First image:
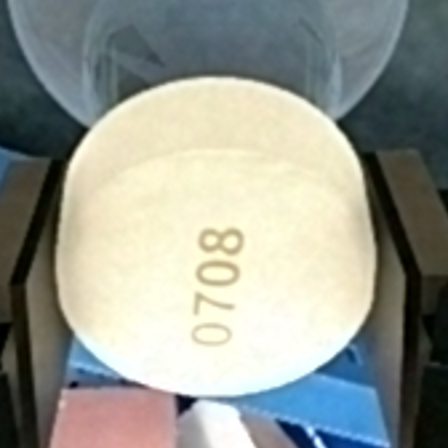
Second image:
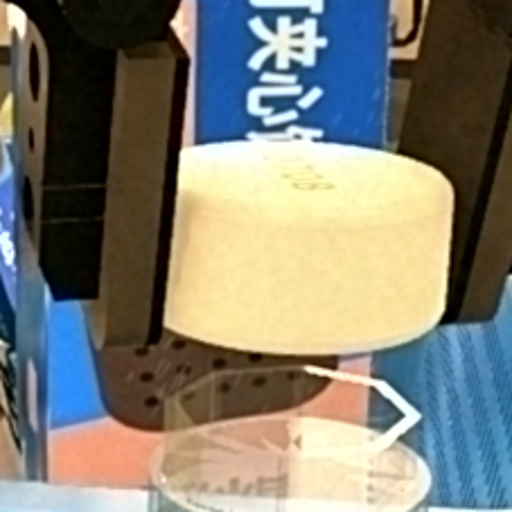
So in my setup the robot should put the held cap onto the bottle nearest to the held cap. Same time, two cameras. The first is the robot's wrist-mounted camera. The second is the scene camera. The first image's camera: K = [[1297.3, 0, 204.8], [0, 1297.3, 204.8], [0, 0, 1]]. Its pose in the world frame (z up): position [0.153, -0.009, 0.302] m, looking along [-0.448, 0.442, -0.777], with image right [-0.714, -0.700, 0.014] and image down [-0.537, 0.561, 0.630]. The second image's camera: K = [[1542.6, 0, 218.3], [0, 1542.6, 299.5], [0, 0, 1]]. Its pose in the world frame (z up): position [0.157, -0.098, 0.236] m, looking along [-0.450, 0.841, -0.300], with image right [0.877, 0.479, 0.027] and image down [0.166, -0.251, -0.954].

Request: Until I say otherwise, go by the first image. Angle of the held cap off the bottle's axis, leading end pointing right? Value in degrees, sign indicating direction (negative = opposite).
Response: 0
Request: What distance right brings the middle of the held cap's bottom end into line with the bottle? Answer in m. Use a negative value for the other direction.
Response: 0.0002
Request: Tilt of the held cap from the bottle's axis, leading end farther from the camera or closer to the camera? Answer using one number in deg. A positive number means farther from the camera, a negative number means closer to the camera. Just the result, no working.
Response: 0
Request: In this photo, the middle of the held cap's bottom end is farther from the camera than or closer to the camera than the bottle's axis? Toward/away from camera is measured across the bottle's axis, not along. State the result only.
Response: Farther
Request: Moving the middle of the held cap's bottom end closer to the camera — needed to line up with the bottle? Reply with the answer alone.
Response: Yes
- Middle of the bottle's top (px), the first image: (213, 124)
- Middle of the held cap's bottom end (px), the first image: (214, 197)
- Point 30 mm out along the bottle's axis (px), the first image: (218, 284)
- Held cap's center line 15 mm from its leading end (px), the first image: (216, 280)
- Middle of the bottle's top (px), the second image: (292, 408)
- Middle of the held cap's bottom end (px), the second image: (290, 307)
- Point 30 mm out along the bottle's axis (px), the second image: (302, 161)
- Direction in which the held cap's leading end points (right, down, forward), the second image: [-0.03, 0.95, 0.31]
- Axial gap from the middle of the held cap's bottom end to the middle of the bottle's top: 0.0119 m
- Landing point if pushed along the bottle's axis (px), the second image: (286, 400)
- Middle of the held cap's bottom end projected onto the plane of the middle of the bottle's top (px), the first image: (212, 139)
